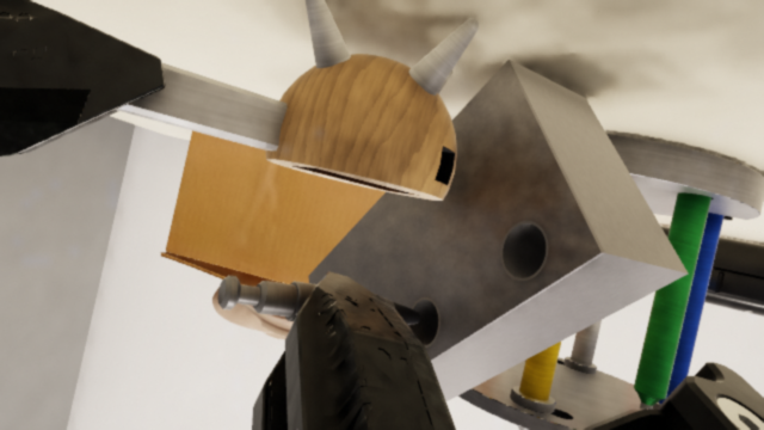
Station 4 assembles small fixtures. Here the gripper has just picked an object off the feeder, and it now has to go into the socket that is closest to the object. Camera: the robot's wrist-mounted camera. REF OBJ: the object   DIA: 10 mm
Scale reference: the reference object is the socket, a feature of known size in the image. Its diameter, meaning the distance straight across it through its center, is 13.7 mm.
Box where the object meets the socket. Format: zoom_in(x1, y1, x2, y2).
zoom_in(370, 270, 490, 390)
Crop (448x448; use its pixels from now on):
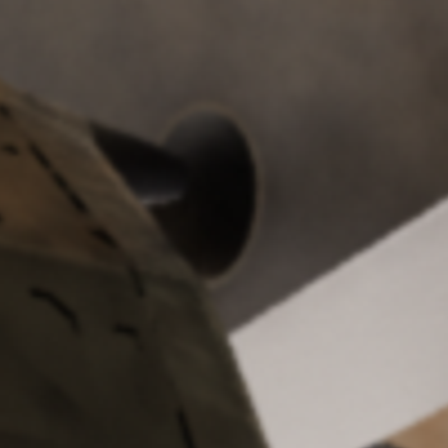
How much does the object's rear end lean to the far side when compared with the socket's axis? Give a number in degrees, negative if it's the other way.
+2
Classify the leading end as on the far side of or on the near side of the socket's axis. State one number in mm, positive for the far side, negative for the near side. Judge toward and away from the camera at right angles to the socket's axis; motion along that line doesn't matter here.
-3
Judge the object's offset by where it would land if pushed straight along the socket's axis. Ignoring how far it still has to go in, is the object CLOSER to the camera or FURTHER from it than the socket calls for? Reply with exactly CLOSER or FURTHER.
CLOSER
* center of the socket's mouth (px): (201, 195)
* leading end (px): (175, 176)
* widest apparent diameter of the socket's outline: 172 px
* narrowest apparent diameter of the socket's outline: 107 px
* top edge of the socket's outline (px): (208, 109)
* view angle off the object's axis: 54°
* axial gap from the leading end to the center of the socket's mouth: 5 mm
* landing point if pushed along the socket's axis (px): (228, 181)
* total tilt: 2°
